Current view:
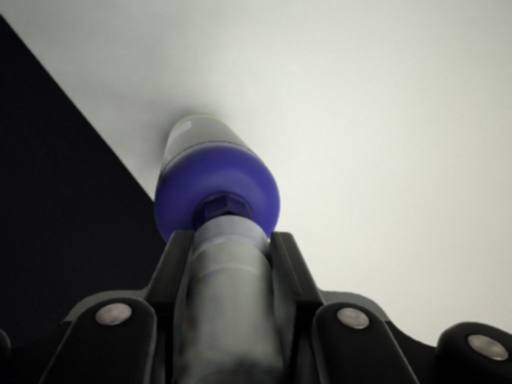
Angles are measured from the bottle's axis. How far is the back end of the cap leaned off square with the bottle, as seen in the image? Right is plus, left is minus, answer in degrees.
-7.3°
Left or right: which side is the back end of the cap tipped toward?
Left
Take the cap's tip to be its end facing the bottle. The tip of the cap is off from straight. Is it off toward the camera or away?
away
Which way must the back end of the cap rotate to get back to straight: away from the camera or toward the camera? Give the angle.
Away from the camera, 2.9°
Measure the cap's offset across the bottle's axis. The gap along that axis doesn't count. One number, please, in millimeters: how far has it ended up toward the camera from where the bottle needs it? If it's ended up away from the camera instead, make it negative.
-3.7 mm
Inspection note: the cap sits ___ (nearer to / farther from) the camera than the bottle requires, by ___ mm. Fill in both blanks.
Farther from, 3.7 mm
